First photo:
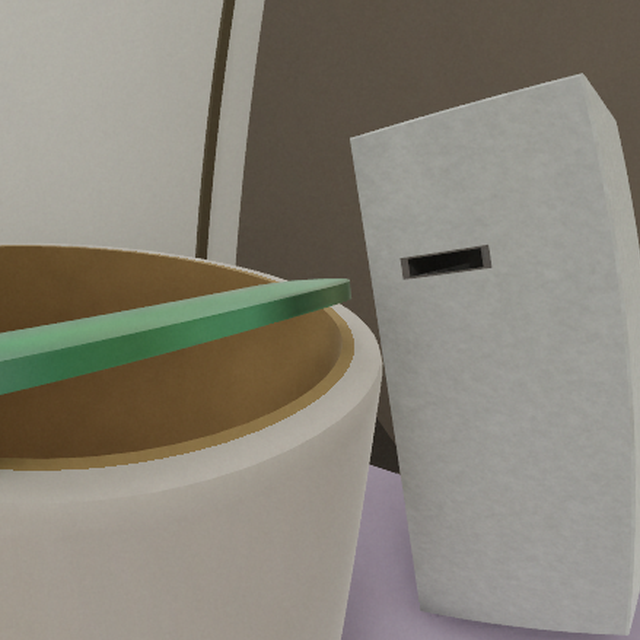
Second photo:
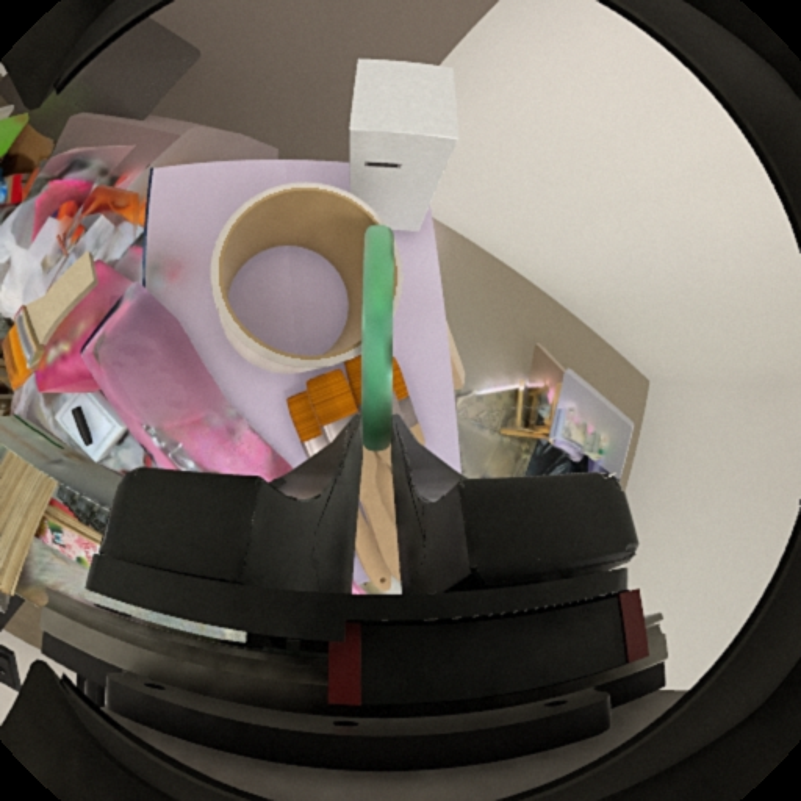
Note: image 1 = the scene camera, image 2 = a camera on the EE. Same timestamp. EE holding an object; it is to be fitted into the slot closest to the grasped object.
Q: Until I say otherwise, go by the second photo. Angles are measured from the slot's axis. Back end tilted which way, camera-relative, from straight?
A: Away from the camera.

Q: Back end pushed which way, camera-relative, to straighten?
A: Toward the camera.

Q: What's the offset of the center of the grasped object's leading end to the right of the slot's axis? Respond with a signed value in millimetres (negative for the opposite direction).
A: 0

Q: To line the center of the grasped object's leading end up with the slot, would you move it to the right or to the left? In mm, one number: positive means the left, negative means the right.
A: 0

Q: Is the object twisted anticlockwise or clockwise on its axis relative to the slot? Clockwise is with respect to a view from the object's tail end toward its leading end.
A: clockwise

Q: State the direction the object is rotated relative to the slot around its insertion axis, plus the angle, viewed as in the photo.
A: clockwise, 4°

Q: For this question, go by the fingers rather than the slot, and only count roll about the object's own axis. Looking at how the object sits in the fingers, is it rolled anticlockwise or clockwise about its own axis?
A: clockwise
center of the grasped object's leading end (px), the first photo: (323, 287)
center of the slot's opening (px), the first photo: (444, 262)
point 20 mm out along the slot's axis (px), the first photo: (386, 275)
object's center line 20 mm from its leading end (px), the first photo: (197, 316)
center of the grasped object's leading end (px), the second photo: (379, 225)
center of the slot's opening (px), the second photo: (382, 164)
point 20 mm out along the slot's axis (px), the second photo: (381, 198)
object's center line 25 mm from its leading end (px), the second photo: (378, 277)
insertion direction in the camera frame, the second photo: [0.02, -1.00, -0.04]
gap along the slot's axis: 34 mm
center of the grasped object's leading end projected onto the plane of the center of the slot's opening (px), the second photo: (382, 164)
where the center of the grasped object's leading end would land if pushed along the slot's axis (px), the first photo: (442, 262)
